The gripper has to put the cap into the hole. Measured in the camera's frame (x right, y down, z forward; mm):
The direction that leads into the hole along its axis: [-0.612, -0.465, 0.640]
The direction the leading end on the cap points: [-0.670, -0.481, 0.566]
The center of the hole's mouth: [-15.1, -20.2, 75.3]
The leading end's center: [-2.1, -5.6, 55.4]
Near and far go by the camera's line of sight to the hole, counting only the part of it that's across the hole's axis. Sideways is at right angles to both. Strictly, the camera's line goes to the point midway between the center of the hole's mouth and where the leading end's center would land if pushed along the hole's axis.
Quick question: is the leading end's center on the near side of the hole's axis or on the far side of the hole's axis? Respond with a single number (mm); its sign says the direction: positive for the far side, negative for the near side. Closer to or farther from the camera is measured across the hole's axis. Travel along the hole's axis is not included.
-3
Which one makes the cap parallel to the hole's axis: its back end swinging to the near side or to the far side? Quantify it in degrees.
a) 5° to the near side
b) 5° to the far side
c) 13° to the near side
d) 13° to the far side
a
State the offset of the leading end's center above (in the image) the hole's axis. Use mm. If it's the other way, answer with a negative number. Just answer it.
-3
